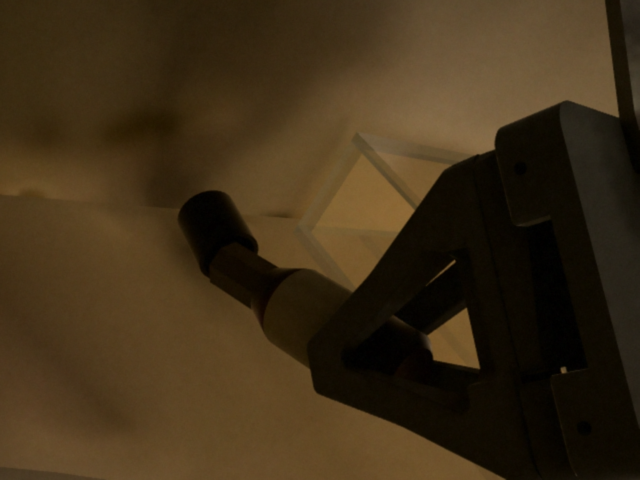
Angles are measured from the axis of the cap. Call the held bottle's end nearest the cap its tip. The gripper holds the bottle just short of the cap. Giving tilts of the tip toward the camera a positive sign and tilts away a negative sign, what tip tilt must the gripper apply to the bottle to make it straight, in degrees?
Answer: +4°
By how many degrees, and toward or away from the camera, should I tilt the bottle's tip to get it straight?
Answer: 4 degrees, toward the camera.
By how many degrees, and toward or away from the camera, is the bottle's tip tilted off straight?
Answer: 4 degrees, away from the camera.
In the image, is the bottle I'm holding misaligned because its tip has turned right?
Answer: No
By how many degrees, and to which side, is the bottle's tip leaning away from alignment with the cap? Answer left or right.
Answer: 21 degrees, left
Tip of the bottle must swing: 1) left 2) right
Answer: 2
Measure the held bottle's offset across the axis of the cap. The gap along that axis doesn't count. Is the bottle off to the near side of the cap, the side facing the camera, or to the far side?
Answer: near
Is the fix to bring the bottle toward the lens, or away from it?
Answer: Away from the lens, 5 mm.
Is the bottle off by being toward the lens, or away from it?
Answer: Toward the lens, 5 mm.
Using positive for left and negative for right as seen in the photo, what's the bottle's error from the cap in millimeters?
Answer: +2 mm
